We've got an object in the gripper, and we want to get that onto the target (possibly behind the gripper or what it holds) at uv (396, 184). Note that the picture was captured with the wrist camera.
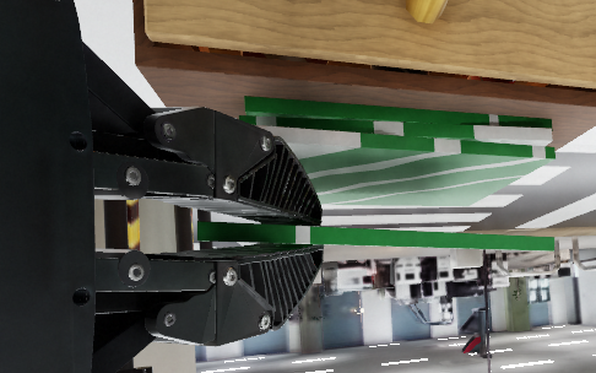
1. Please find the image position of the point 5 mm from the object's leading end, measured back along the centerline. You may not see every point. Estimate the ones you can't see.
(376, 241)
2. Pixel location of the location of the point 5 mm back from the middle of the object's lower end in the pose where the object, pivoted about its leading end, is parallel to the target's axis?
(376, 240)
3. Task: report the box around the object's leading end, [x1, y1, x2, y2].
[196, 220, 555, 237]
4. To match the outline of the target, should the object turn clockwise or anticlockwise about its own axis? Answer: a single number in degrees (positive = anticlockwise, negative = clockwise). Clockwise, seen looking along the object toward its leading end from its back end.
0
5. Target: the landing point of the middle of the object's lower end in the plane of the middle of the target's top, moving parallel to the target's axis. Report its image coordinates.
(372, 173)
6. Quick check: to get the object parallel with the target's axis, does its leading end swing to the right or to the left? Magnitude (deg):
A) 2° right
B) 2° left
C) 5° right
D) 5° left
D
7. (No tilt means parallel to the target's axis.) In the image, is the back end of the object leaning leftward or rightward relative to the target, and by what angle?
Leftward, 5°
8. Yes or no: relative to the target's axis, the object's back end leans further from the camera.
Yes
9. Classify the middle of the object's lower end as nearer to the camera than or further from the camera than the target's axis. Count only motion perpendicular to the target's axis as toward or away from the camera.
Nearer
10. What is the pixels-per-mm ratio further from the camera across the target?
0.4
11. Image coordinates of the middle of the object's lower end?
(376, 231)
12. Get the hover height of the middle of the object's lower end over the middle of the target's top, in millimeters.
32
